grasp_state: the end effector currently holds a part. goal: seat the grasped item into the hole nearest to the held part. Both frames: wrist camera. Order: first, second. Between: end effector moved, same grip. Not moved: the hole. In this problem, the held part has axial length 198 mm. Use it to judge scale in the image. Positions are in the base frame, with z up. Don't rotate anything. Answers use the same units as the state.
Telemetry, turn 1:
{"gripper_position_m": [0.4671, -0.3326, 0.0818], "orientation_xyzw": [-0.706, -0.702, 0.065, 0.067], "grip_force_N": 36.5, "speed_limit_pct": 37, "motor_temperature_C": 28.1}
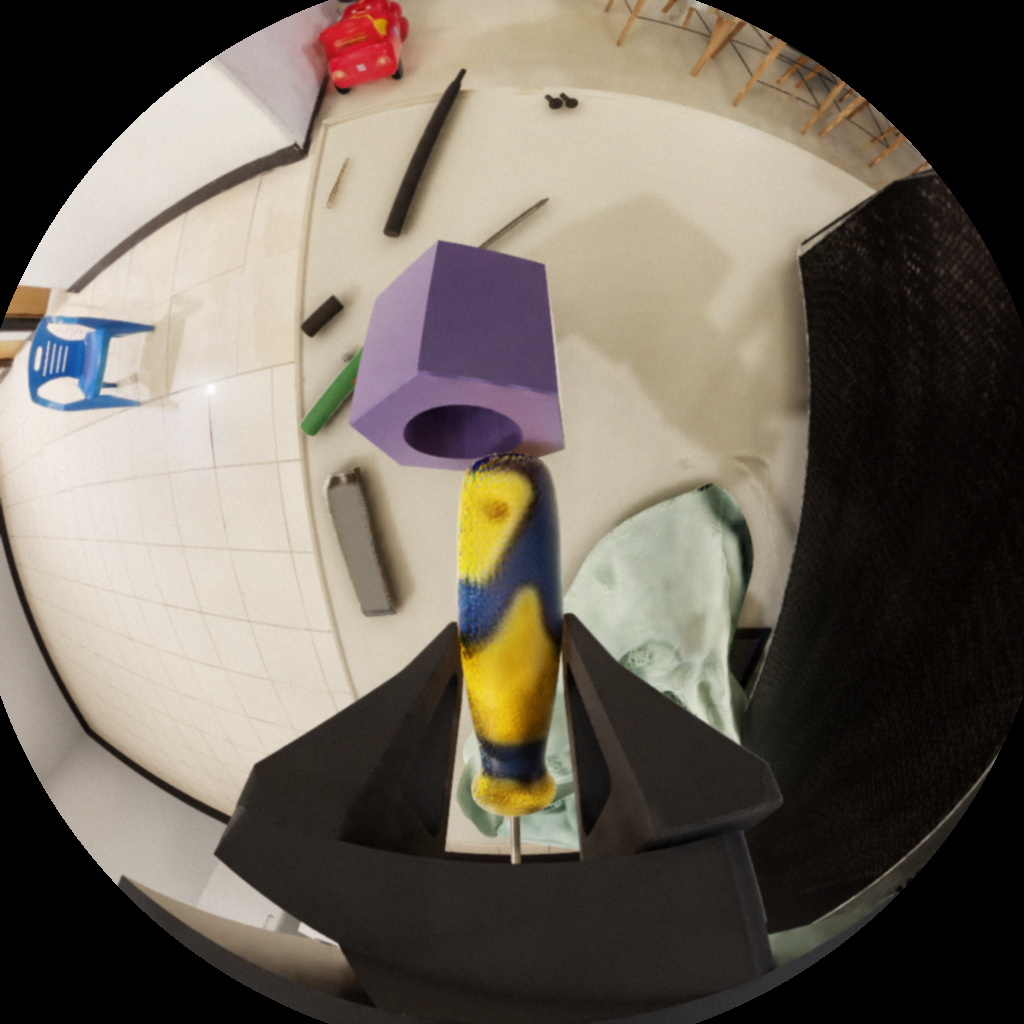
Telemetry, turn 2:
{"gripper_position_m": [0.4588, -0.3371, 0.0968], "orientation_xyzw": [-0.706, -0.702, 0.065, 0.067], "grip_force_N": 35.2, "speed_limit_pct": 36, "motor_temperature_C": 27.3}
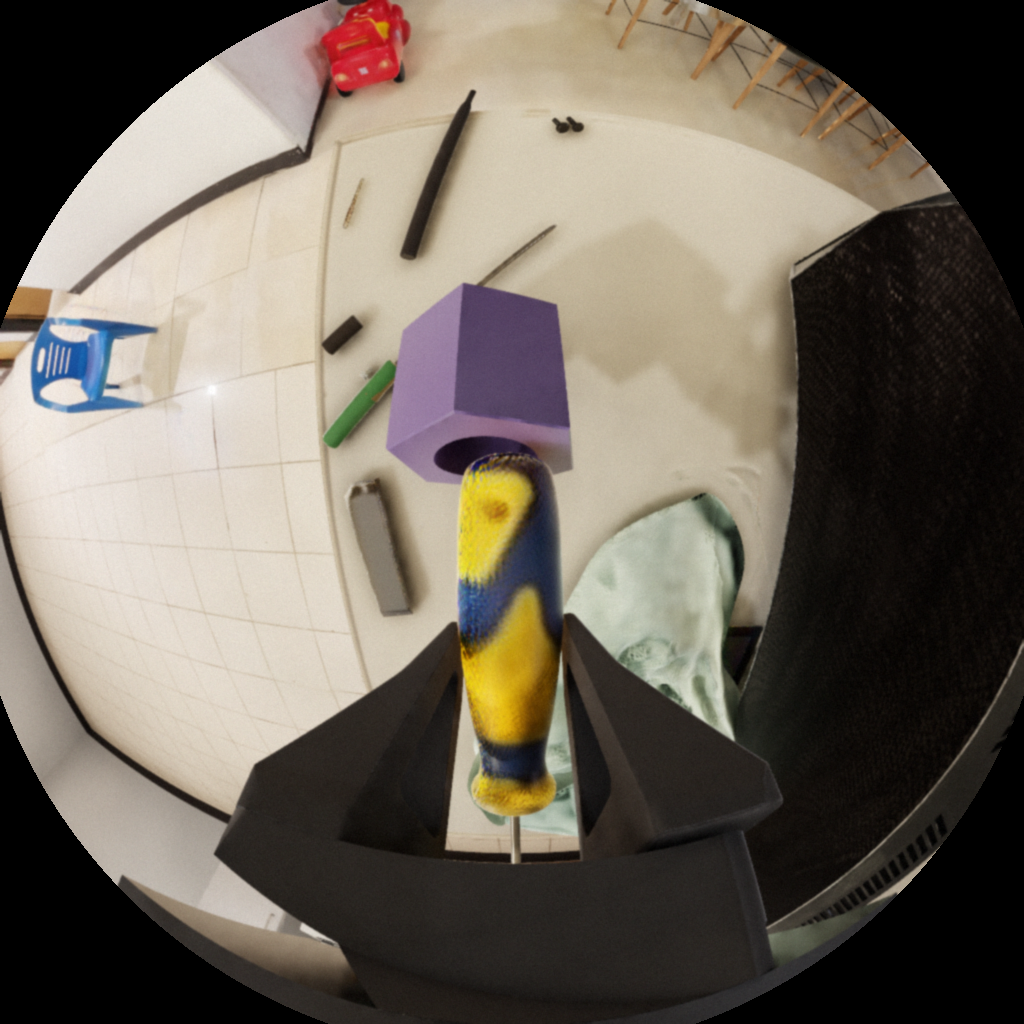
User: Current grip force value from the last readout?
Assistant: 35.2 N
